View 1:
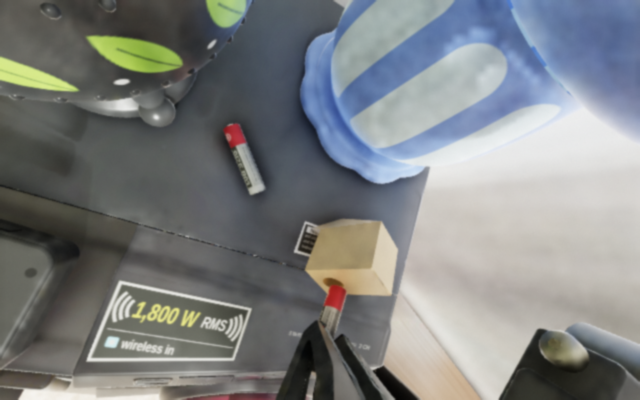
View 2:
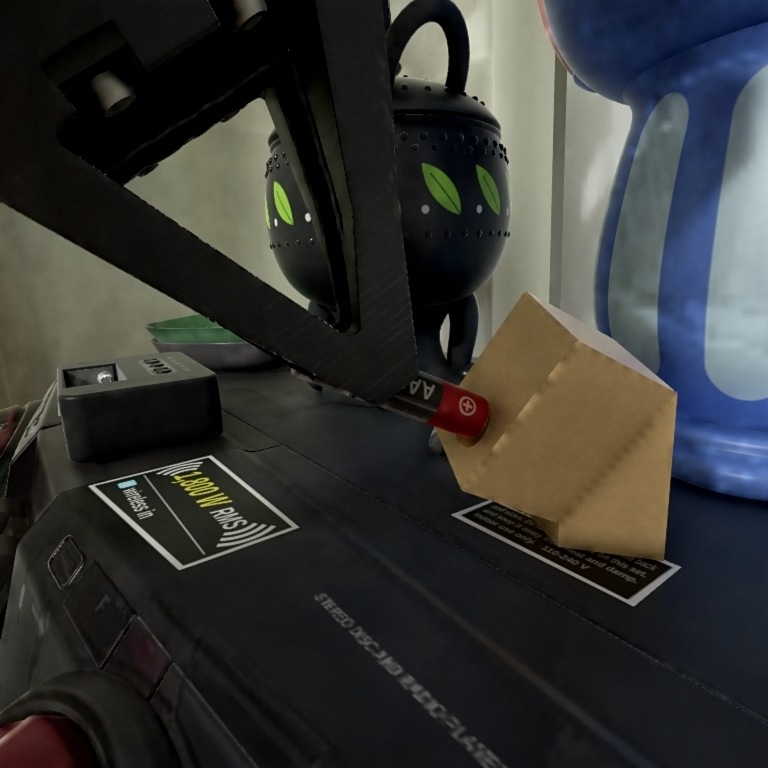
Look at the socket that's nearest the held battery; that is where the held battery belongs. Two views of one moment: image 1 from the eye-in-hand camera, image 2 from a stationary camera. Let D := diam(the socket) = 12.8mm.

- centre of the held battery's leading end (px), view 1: [339, 287]
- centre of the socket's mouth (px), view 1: [333, 283]
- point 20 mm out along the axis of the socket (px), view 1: [323, 318]
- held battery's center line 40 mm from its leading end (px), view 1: [315, 363]
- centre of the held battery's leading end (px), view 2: [480, 419]
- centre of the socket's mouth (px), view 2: [472, 422]
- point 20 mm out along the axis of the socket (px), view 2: [401, 393]
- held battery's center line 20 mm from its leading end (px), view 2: [405, 390]
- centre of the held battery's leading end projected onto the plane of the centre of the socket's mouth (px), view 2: [482, 420]
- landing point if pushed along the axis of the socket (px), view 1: [339, 286]

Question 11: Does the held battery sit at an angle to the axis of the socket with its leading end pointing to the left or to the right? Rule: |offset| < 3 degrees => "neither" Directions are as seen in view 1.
neither

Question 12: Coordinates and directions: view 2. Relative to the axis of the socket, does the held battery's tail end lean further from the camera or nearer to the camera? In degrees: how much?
further, 1 degree

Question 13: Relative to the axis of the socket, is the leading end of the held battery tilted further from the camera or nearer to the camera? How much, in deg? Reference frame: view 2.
nearer, 1 degree

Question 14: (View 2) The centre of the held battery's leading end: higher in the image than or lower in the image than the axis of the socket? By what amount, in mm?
higher, 1 mm

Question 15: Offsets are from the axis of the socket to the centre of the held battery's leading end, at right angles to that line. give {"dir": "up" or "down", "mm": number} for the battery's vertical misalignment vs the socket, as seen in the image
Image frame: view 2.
{"dir": "up", "mm": 1}
